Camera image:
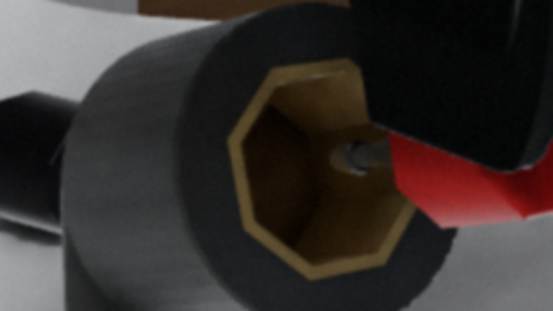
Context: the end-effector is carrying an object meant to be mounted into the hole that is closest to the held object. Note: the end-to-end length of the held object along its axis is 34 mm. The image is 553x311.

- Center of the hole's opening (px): [329, 168]
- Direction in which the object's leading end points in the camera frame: [-0.72, 0.06, 0.69]
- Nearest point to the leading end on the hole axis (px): [340, 166]
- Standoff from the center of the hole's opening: 2.4 mm
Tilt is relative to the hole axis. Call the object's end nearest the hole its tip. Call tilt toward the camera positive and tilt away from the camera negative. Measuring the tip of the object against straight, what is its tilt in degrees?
+6°
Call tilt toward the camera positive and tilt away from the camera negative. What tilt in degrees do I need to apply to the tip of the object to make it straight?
-6°
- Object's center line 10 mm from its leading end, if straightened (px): [384, 152]
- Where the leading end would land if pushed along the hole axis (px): [324, 161]
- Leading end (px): [335, 160]
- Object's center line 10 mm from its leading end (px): [391, 152]
